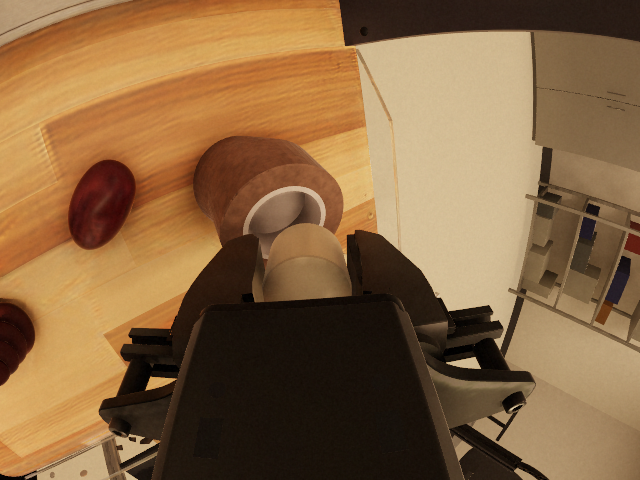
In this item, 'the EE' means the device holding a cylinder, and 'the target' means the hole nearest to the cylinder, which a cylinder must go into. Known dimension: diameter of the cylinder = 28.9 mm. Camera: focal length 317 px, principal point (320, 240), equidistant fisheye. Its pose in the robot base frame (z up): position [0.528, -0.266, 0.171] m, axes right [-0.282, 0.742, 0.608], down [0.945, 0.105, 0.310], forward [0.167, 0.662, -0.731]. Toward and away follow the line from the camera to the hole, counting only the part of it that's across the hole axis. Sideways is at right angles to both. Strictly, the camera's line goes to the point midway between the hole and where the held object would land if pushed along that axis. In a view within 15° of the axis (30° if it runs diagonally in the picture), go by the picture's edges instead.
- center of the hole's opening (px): (285, 225)
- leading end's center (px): (306, 257)
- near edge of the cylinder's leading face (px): (290, 225)
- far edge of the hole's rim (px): (300, 247)
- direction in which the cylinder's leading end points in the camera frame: [-0.05, -0.38, 0.93]
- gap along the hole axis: 21.3 mm
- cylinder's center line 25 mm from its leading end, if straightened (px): (336, 302)
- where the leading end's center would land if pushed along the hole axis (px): (286, 226)

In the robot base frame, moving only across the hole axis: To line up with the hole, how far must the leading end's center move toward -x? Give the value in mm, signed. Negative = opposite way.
0.4

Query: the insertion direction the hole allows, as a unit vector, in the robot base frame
[-0.33, 0.05, -0.94]

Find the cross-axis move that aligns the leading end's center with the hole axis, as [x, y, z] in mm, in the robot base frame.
[-0.4, -0.4, 0.1]

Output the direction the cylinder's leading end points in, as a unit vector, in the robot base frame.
[-0.19, 0.54, -0.82]

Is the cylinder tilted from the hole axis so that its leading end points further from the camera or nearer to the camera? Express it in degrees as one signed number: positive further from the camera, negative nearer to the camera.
28

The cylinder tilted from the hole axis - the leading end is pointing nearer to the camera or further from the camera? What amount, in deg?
further, 28°

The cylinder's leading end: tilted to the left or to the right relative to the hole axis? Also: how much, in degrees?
right, 13°
